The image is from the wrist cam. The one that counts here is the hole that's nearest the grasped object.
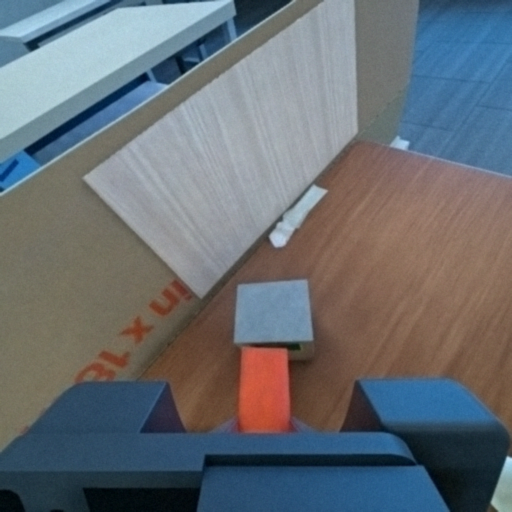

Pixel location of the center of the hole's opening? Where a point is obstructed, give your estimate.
[275, 347]

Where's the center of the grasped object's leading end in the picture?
[264, 350]

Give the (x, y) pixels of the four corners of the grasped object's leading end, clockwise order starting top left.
[241, 347], [287, 348], [285, 353], [242, 351]

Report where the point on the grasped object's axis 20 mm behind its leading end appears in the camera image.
[264, 385]

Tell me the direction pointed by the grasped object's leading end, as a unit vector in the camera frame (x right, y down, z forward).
[0.02, -0.83, 0.55]

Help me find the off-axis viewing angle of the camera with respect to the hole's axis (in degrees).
77.3

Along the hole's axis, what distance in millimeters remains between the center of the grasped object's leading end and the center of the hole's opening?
3.8 mm

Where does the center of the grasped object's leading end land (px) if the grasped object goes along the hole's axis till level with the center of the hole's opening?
[264, 344]

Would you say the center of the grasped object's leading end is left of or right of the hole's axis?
Left

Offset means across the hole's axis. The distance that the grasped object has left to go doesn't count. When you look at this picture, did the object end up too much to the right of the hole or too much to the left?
left

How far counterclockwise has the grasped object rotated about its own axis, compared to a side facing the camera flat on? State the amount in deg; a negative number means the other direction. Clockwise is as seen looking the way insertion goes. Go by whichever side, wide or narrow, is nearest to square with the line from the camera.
-2.2

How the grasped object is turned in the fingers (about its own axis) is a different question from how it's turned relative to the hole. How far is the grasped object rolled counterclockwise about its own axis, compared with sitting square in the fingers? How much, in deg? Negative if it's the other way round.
-2.3

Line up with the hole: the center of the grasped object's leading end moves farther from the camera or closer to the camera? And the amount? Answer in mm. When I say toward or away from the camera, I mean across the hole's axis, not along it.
Unclear from this view: probably between 7.0 mm farther and 20.0 mm farther. A closer look or another angle would help.

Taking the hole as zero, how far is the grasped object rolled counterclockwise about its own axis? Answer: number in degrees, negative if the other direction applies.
-12.6

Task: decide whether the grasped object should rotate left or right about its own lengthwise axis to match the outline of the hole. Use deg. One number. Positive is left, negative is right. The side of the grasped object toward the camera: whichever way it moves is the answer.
12.6
